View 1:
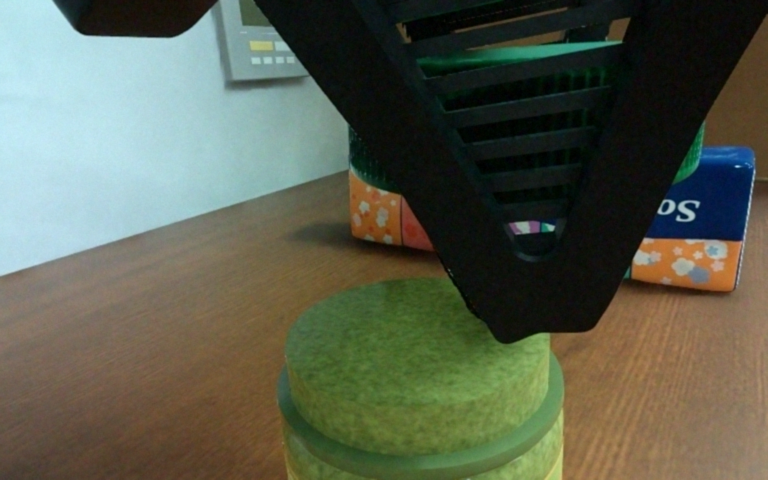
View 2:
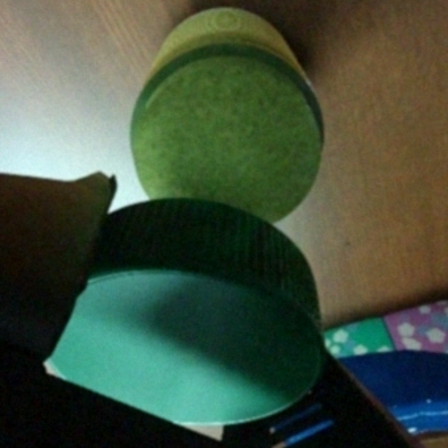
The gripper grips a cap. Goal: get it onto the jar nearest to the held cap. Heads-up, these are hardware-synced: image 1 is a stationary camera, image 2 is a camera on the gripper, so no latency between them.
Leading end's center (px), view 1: (510, 155)
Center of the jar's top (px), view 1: (414, 325)
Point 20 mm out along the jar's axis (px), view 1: (409, 242)
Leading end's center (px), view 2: (192, 298)
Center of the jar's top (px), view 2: (227, 166)
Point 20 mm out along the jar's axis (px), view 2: (228, 203)
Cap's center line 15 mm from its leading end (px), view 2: (184, 346)
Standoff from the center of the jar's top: 37 mm
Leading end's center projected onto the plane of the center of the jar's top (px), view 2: (199, 215)
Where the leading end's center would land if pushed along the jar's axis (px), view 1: (509, 316)
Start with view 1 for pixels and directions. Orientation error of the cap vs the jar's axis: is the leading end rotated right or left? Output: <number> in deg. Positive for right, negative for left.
-1
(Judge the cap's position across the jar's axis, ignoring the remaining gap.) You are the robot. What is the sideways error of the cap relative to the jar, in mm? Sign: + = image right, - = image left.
+22 mm
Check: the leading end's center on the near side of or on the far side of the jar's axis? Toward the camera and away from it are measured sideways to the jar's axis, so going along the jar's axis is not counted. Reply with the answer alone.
Far side
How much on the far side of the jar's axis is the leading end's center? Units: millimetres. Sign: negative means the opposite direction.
4
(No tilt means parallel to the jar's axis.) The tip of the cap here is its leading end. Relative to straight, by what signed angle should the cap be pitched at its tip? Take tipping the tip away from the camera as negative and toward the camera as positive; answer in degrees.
+3°
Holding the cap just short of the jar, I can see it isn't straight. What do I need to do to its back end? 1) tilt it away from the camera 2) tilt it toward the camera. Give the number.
1
